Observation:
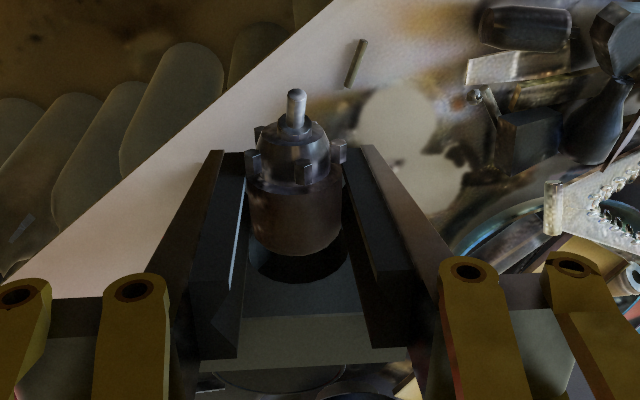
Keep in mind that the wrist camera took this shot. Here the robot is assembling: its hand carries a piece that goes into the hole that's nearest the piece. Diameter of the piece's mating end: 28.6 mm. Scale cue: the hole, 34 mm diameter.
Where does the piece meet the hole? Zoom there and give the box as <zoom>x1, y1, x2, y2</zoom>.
<zoom>90, 0, 460, 370</zoom>
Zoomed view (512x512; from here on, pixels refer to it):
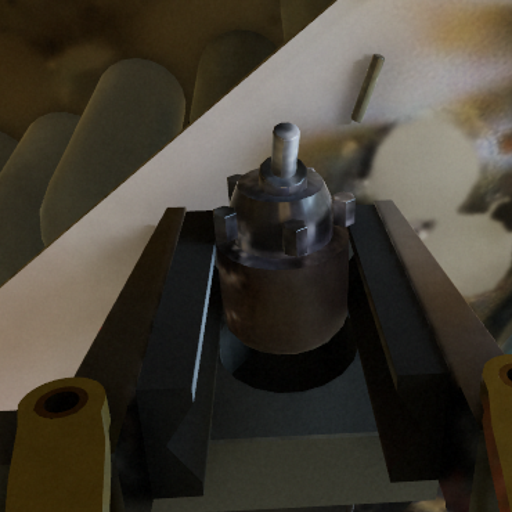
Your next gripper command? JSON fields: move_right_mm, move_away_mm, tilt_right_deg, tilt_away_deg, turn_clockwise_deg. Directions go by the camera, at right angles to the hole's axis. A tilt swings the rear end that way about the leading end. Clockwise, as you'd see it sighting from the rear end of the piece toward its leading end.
{"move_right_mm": 0.3, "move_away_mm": -0.1, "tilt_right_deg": 0, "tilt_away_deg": -4, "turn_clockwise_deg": 0}
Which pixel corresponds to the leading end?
(286, 318)
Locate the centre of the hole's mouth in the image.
(288, 339)
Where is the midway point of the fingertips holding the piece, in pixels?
(282, 248)
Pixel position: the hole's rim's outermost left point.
(217, 343)
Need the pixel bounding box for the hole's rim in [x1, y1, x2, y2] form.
[217, 294, 358, 393]
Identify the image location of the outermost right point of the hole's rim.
(358, 335)
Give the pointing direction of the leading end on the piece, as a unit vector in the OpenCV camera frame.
[0.01, 0.83, 0.55]
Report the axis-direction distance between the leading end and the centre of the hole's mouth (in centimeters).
0.7 cm
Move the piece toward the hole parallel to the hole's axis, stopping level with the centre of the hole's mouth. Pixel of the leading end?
(287, 339)
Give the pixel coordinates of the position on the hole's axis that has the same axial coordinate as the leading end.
(287, 318)
